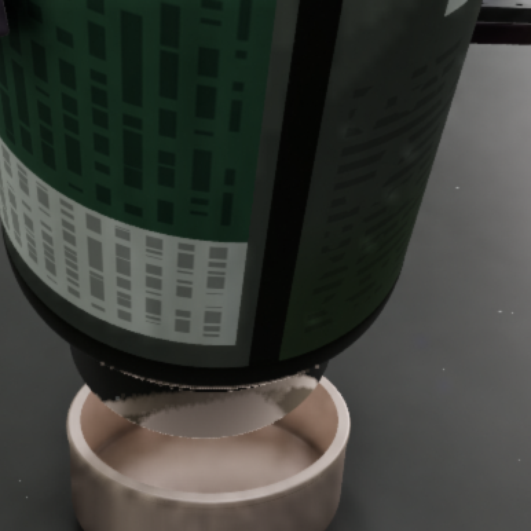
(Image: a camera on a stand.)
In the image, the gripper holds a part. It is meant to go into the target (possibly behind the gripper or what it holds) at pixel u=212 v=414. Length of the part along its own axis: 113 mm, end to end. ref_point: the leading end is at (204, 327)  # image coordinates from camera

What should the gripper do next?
Swing the part's rear end 2° left and 23° away from the camera, pivoting on its leading end. Move the part 2 mm right and 1 mm towards the camera. Then push it straight in.
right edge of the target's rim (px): (339, 413)
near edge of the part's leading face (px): (199, 439)
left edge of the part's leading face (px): (69, 323)
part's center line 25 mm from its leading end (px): (211, 238)
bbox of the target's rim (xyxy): [80, 349, 338, 495]
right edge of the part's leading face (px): (331, 332)
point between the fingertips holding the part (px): (266, 43)
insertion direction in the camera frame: [-0.11, 0.88, 0.46]
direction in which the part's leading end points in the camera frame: [-0.21, 0.62, 0.75]
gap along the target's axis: 19 mm
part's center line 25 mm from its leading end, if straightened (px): (206, 203)
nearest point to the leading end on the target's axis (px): (214, 330)
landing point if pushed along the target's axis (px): (203, 411)
